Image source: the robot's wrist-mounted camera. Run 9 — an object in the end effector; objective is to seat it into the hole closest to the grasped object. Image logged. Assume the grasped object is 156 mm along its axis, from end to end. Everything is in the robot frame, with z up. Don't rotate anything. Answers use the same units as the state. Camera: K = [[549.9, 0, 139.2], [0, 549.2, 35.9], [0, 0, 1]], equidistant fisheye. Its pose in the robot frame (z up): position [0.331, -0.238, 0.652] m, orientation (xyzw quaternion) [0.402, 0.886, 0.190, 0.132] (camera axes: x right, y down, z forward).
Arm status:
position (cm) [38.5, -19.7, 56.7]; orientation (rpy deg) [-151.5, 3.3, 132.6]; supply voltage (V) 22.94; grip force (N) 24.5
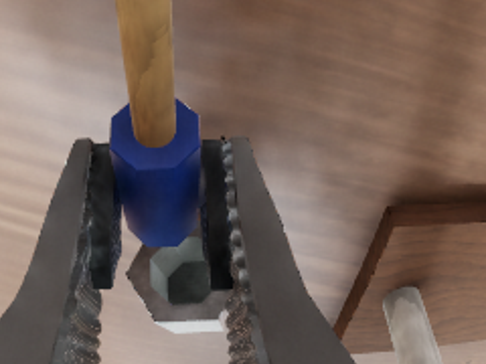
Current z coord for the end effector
56.7 cm
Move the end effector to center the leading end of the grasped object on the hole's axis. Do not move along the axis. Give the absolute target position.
[38.6, -19.1, 57.6]
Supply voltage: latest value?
22.94 V
